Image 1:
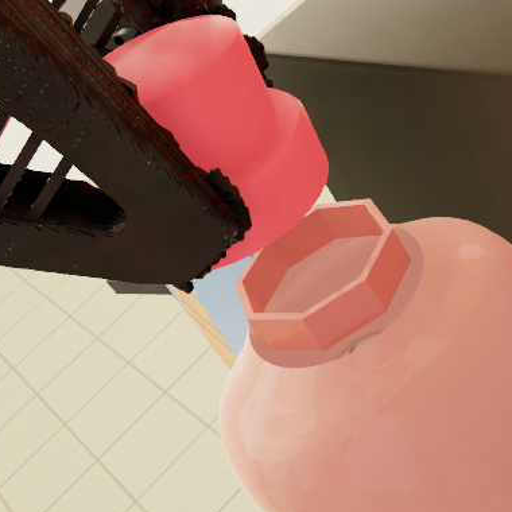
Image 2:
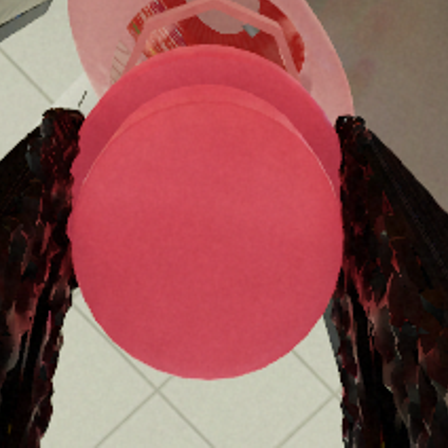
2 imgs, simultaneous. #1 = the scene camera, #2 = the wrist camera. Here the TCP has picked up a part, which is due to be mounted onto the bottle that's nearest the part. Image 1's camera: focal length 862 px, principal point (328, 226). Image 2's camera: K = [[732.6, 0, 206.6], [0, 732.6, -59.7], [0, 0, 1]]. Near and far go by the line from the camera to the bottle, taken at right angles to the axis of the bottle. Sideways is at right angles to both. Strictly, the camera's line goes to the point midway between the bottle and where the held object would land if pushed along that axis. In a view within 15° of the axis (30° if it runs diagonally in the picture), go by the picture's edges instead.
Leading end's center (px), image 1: (225, 200)
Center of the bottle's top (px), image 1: (311, 256)
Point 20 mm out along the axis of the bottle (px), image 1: (252, 168)
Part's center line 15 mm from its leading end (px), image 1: (185, 125)
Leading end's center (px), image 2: (207, 177)
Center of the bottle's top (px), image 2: (210, 94)
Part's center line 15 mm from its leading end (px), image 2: (207, 208)
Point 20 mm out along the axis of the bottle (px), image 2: (211, 132)
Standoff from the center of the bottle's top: 16 mm
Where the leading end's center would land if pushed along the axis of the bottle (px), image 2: (207, 140)
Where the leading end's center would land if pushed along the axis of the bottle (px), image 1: (273, 268)
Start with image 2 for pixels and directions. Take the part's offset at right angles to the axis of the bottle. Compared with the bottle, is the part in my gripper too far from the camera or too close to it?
It's too far from the camera.
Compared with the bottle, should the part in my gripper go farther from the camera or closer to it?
It should go closer to the camera.
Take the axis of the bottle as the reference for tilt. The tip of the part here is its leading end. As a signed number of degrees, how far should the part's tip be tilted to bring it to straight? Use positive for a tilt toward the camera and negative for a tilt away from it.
+7°
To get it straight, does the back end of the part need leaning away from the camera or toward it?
Away from the camera
